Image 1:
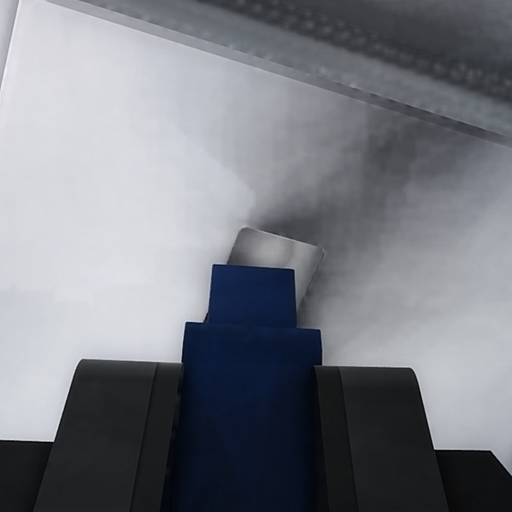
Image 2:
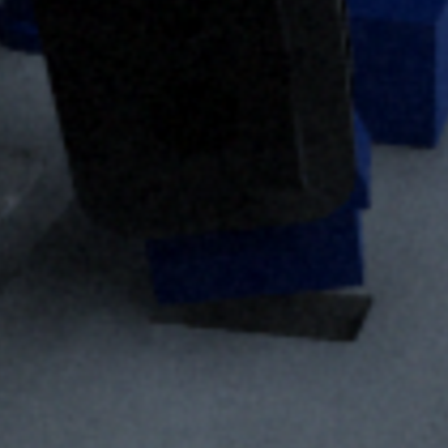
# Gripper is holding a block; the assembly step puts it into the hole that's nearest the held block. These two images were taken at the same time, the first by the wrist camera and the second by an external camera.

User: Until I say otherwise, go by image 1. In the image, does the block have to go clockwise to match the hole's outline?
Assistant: Yes.

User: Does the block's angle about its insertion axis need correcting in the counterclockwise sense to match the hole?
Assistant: No.

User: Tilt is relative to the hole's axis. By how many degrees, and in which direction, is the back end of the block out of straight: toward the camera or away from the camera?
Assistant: 4°, toward the camera

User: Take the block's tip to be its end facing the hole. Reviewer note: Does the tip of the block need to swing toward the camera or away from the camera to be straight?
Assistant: The tip needs to swing 4° toward the camera.

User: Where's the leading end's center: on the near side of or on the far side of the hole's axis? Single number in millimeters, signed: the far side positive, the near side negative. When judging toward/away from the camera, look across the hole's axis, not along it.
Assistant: 0.3

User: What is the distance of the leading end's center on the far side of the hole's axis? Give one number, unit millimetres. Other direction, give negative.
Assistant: 0.3

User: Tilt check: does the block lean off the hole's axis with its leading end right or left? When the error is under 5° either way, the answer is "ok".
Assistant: ok
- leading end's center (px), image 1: [245, 354]
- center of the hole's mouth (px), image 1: [247, 321]
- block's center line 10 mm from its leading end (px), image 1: [243, 439]
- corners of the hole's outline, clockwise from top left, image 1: [237, 228], [322, 250], [255, 403], [179, 386]
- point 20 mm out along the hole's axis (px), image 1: [240, 509]
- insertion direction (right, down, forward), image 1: [-0.03, -0.54, 0.84]
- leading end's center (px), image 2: [264, 274]
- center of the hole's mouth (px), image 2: [262, 308]
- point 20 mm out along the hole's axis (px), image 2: [250, 127]
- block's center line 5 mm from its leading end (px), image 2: [257, 231]
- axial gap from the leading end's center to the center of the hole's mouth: 3.9 mm
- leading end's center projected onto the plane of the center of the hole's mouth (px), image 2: [266, 308]
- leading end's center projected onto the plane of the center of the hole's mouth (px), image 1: [246, 324]

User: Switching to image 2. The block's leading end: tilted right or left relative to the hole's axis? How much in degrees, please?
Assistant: 4° right

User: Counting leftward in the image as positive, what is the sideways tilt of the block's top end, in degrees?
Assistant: 4°
